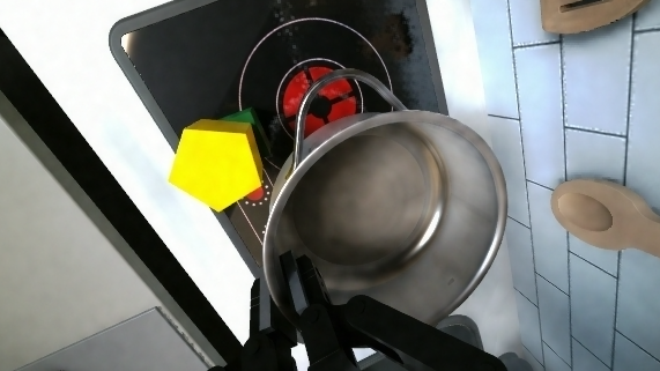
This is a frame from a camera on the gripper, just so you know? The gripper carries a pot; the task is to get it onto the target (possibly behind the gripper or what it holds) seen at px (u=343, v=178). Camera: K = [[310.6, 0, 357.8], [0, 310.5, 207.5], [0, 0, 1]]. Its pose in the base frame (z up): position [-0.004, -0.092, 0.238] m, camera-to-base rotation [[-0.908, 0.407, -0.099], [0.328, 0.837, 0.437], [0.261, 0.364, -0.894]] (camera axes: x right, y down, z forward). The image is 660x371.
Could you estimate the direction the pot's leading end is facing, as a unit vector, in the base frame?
[0.04, -0.04, -1.00]
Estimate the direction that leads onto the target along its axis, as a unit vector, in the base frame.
[0.00, 0.00, -1.00]
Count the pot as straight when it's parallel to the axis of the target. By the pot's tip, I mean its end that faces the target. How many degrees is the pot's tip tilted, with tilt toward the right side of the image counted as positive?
-3°
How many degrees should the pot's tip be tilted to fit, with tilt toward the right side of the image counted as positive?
3°
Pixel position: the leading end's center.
(362, 205)
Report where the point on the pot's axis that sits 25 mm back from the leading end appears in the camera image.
(377, 222)
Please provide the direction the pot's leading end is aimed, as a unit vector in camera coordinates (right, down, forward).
[-0.31, -0.38, 0.87]
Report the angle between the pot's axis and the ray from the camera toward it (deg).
30
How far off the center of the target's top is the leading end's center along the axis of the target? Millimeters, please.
Can't tell exactly from this far: roughly 52 to 77 mm. A closer look would help.
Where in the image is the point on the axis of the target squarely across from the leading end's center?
(363, 205)
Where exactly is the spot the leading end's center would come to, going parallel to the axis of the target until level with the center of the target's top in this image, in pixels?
(342, 178)
